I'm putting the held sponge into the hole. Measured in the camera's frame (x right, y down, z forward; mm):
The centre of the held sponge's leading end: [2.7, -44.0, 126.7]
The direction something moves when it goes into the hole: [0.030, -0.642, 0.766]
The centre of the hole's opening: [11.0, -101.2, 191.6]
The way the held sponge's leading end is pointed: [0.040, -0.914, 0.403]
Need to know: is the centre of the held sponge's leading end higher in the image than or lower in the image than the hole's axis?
Lower

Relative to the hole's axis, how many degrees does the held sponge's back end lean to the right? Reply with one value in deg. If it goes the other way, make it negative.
-1

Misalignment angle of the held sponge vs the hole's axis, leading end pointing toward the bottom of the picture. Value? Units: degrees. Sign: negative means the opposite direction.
-26

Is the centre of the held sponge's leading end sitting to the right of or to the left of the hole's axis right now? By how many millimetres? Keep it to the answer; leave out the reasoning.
6 mm left
